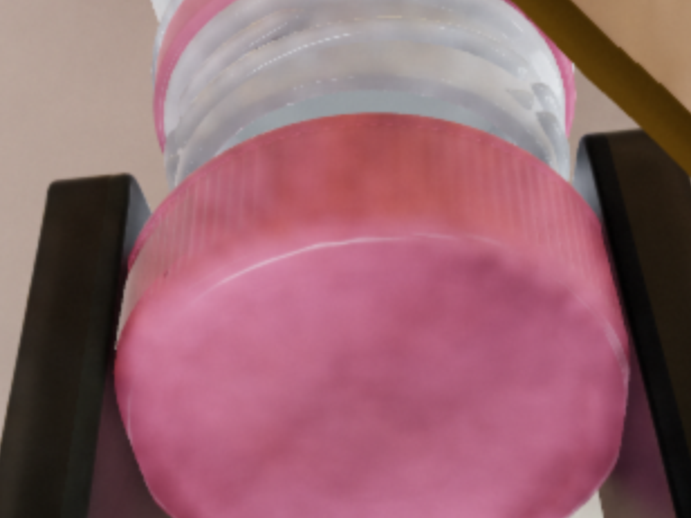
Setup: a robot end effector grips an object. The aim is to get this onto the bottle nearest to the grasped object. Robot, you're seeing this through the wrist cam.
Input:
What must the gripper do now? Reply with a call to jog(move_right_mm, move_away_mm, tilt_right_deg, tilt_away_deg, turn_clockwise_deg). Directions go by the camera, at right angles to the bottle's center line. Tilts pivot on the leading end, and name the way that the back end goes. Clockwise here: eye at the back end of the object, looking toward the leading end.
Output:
jog(0.1, 0.4, 0, 15, 0)
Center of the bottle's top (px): (366,219)
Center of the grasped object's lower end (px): (368,333)
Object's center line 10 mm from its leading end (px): (372,421)
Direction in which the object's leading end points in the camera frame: [0.01, -0.67, 0.75]
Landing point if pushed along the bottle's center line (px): (365,217)
